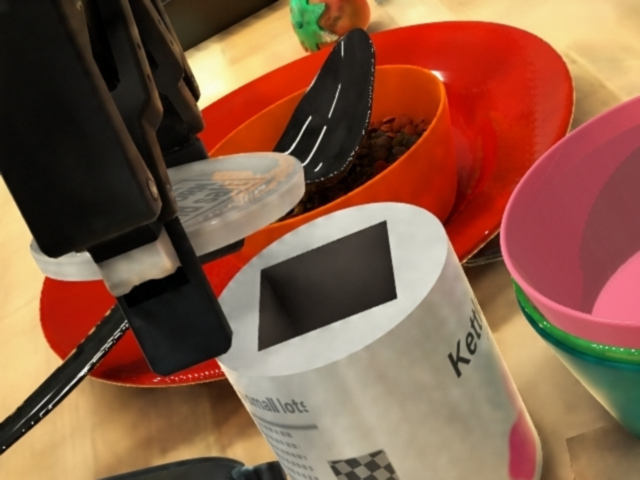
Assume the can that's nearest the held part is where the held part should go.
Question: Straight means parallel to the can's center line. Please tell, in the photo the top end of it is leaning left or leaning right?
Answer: right

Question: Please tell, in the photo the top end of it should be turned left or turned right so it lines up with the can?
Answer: left

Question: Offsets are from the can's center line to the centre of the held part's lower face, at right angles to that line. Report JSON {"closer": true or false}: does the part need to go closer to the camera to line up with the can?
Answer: {"closer": true}

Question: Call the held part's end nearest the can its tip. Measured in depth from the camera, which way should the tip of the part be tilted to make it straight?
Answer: Away from the camera

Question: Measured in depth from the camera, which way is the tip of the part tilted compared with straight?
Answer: Toward the camera

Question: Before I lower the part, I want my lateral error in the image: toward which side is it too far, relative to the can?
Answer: The left.
